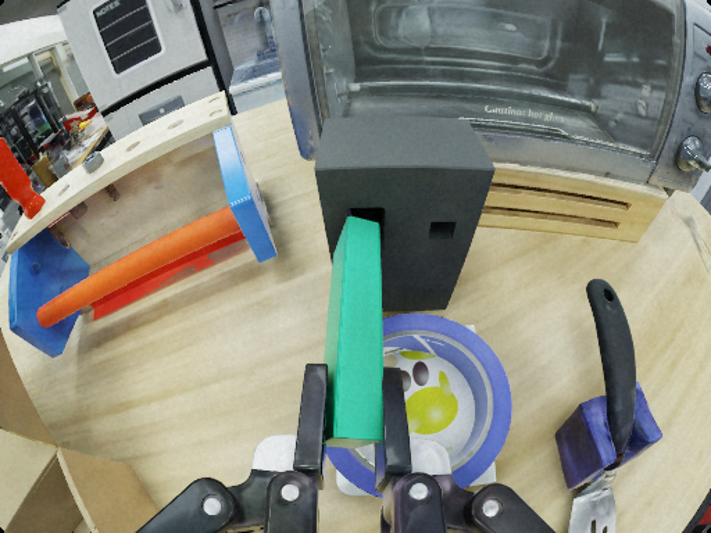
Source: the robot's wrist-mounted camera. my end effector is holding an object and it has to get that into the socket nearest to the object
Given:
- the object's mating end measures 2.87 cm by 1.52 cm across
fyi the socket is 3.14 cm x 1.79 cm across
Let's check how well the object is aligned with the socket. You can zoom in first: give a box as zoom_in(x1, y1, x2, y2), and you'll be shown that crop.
zoom_in(140, 130, 530, 520)
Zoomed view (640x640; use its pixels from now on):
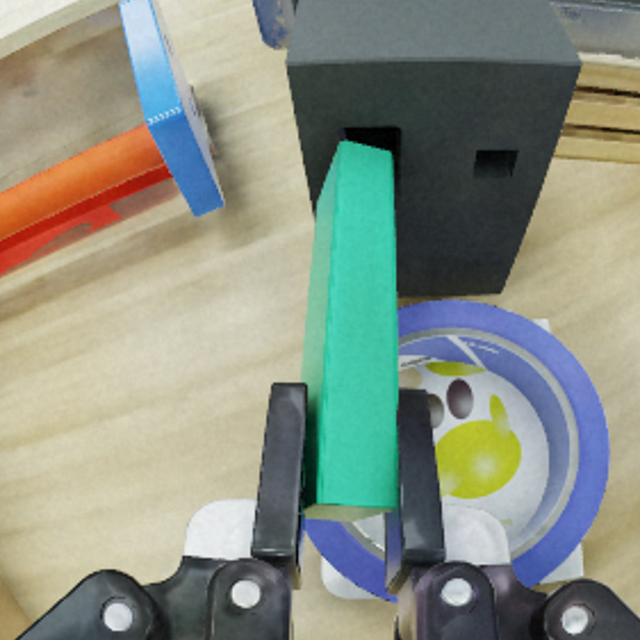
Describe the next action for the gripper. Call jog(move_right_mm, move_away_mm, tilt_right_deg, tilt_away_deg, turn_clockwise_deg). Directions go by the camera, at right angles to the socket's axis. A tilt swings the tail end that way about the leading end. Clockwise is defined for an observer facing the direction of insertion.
jog(5.2, -0.4, 1, 3, -19)
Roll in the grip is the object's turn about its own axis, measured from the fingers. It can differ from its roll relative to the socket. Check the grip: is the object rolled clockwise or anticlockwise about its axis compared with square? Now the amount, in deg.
13 deg clockwise
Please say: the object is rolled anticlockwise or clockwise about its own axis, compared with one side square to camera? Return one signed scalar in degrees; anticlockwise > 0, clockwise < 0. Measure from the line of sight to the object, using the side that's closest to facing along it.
-15
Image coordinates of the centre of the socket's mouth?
[370, 166]
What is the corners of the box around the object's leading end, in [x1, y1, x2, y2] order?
[315, 138, 394, 216]
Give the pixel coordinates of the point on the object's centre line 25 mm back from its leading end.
[349, 250]
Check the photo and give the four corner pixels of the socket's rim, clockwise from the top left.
[336, 127], [402, 126], [399, 199], [343, 200]
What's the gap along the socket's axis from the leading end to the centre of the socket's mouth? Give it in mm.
5 mm
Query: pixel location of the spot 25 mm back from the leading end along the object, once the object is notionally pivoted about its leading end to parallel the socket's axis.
[351, 253]
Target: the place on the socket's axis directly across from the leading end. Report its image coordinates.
[370, 179]
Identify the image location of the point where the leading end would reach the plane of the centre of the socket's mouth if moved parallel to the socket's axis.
[352, 166]
